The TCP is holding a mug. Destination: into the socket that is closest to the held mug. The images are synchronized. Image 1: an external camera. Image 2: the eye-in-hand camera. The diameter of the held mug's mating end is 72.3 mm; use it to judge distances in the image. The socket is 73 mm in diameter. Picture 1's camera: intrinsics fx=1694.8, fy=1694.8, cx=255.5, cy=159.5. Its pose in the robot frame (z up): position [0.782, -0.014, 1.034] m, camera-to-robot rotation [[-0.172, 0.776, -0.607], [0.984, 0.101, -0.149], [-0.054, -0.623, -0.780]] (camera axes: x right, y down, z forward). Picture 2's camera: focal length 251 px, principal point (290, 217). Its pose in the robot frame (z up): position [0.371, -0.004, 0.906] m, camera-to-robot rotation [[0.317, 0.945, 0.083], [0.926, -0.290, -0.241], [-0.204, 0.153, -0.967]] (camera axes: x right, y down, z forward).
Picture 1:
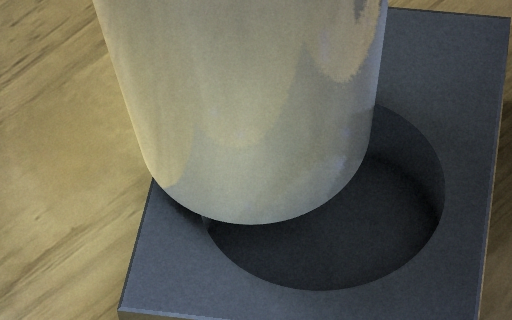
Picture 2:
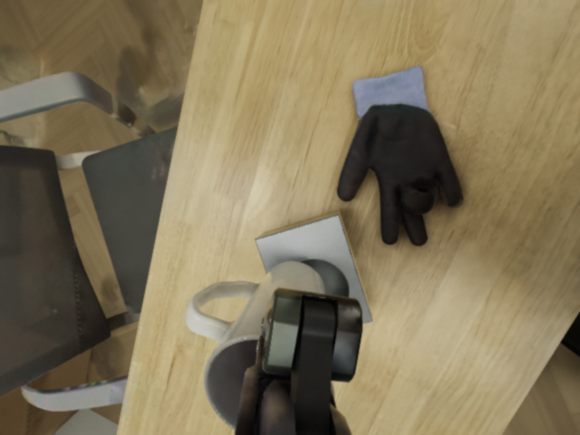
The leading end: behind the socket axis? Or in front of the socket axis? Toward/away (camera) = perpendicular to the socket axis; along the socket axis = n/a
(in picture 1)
behind
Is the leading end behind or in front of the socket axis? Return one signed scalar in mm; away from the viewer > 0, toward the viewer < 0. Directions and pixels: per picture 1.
+15.5
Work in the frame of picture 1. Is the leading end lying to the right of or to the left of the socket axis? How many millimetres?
left, 18.5 mm
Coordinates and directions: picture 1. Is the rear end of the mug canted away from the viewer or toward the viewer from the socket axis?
toward
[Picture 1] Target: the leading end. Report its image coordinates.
(254, 128)
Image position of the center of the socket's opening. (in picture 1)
(321, 188)
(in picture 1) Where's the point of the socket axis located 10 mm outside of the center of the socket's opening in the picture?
(320, 167)
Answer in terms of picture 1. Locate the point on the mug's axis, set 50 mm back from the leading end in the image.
(245, 26)
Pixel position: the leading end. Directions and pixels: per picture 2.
(293, 289)
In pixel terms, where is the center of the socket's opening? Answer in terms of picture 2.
(316, 290)
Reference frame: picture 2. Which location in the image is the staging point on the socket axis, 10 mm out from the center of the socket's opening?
(315, 293)
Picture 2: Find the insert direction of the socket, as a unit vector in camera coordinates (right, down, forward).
[0.20, -0.15, 0.97]
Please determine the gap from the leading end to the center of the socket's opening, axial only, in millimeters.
10.9 mm
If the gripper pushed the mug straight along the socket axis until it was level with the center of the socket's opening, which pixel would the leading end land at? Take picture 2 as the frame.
(295, 285)
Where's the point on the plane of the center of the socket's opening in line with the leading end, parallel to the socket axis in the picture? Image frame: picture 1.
(256, 151)
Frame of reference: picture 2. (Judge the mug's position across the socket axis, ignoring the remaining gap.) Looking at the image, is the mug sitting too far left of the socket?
Yes
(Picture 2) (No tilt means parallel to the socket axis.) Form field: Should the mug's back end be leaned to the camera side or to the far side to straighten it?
The back end should be leaned 4° to the camera side.
